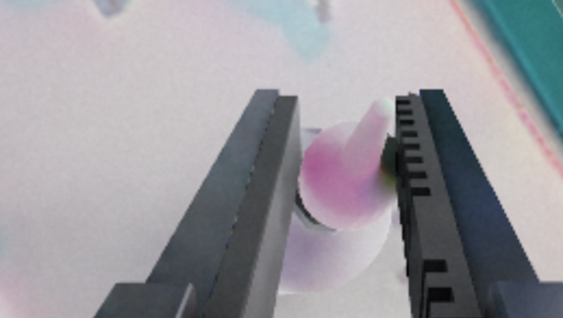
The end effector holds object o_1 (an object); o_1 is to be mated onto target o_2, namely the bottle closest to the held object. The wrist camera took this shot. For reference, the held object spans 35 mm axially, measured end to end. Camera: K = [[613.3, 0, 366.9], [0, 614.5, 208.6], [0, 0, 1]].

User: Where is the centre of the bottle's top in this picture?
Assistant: [329, 191]
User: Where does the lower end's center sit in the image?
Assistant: [346, 184]
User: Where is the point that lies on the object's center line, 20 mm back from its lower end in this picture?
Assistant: [362, 146]
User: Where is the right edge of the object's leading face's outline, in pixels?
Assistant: [394, 185]
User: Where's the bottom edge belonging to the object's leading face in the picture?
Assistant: [346, 232]
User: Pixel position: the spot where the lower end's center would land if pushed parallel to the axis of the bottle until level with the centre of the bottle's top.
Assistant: [344, 185]
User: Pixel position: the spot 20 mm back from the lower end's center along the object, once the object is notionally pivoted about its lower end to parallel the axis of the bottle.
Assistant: [372, 154]
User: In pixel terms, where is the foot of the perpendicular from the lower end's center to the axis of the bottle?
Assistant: [330, 190]
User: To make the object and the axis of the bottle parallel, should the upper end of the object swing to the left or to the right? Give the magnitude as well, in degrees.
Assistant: 4 degrees right
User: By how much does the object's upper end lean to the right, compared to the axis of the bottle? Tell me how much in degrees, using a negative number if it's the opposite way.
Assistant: -4
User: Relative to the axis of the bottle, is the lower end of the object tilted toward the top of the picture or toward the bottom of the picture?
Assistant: down
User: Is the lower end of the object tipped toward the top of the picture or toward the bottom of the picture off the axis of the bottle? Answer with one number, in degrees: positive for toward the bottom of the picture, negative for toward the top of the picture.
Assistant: 3
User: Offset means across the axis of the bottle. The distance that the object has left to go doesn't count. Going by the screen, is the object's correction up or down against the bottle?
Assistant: The correction is down on the screen.
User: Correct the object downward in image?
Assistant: Yes
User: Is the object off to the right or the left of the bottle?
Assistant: It's off to the right.
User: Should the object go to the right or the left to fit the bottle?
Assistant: It should go to the left.
